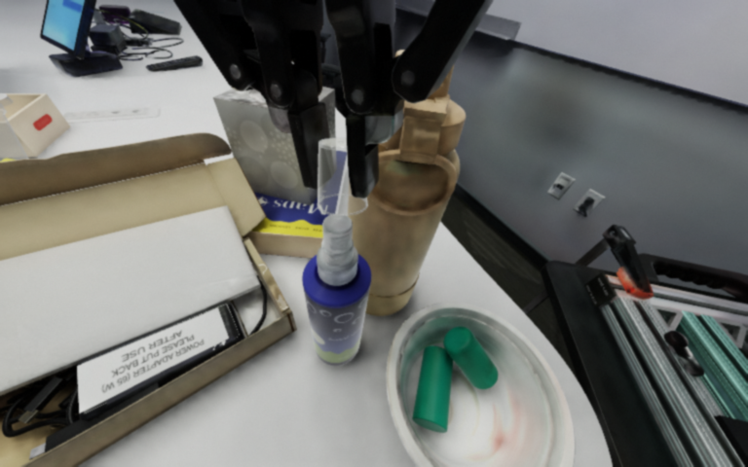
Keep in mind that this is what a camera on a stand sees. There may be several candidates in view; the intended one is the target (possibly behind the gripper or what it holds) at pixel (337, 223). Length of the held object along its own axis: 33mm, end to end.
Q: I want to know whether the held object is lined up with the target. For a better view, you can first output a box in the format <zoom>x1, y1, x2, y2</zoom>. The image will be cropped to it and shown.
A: <zoom>280, 110, 420, 250</zoom>
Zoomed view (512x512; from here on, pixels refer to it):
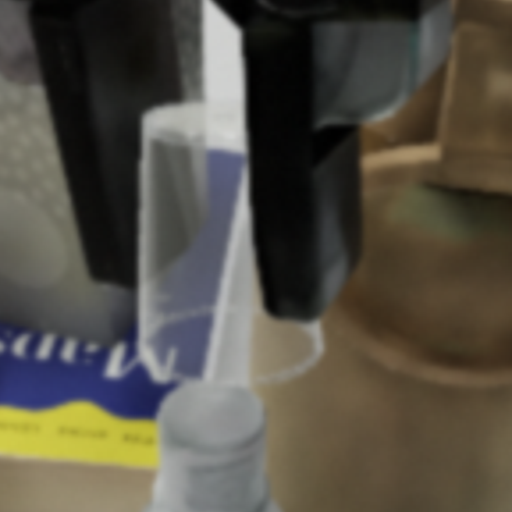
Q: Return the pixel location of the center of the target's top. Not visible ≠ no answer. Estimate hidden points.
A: (212, 413)
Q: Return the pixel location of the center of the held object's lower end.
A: (231, 346)
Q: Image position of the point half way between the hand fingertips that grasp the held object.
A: (227, 274)
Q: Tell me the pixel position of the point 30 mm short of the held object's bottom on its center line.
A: (224, 141)
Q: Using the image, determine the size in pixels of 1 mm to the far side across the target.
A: 4.3
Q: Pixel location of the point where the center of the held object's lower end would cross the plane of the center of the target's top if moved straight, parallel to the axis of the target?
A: (229, 413)
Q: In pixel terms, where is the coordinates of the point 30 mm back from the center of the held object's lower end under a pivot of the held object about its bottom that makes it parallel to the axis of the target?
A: (235, 163)
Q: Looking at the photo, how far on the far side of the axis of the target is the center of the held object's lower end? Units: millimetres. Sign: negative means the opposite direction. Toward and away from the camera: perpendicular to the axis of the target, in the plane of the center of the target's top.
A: 0.0
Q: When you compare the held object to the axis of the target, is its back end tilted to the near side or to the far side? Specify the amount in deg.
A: far side, 15°
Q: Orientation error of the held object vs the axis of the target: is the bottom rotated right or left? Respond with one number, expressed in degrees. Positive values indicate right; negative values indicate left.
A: +3
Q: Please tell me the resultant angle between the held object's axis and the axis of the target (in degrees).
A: 15°
